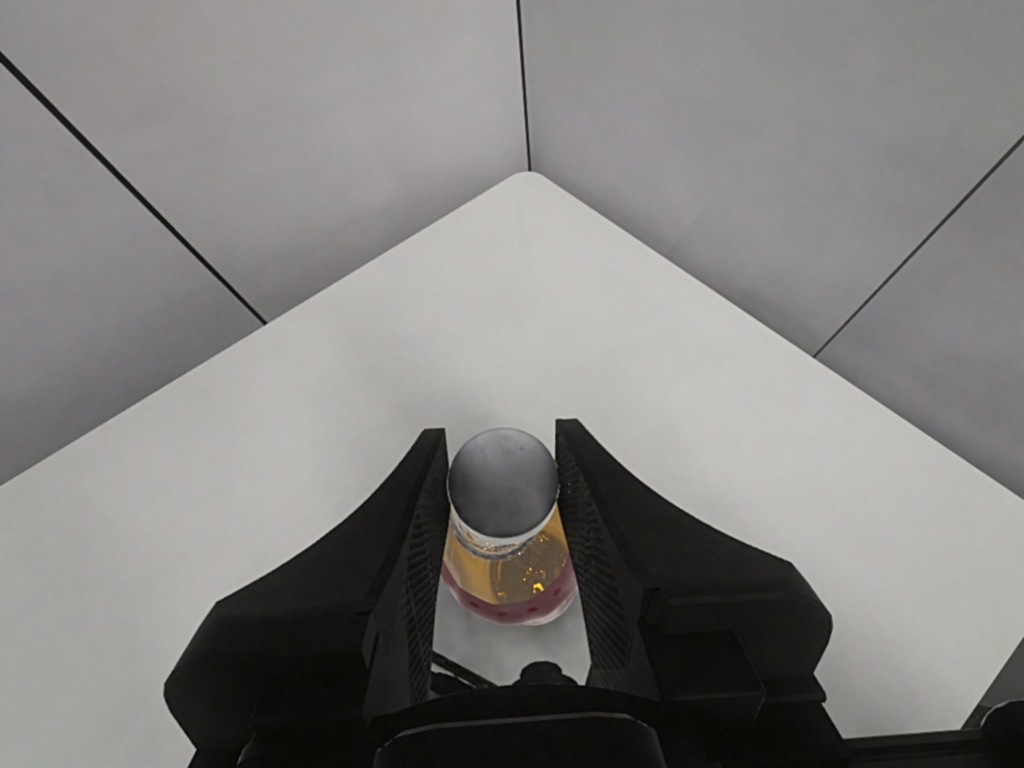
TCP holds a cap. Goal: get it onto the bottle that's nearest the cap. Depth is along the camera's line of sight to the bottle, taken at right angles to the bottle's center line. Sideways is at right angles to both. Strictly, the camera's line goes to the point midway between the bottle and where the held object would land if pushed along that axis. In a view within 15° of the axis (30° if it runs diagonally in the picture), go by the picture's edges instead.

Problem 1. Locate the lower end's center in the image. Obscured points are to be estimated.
(505, 490)
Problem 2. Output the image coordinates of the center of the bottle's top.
(489, 499)
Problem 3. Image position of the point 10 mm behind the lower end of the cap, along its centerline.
(503, 480)
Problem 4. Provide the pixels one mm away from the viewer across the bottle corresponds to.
3.2
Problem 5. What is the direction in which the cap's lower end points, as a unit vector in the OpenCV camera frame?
[0.03, 0.47, 0.88]
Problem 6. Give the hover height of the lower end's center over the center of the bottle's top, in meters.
0.005 m
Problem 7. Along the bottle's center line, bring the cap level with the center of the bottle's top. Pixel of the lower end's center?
(507, 494)
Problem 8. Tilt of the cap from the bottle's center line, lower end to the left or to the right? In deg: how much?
Left, 3 degrees
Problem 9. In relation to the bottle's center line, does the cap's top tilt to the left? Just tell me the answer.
No
